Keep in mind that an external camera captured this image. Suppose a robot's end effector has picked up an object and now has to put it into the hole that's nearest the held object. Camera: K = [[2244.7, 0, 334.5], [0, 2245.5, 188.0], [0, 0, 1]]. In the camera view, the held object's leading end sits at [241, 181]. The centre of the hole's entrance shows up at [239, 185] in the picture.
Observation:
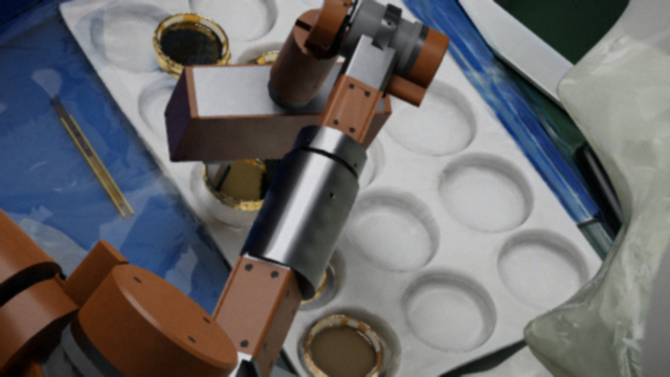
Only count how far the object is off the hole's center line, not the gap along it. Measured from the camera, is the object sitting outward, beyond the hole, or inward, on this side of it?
Inward

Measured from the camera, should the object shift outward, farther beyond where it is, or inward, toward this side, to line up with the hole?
Outward

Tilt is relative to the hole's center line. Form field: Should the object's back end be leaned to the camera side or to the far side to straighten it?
The back end should be leaned 3° to the camera side.
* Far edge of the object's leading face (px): [250, 154]
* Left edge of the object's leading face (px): [203, 170]
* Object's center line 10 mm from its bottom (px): [243, 173]
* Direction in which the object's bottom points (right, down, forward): [-0.18, 0.66, 0.73]
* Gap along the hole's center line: 18 mm
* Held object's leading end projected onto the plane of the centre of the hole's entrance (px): [237, 194]
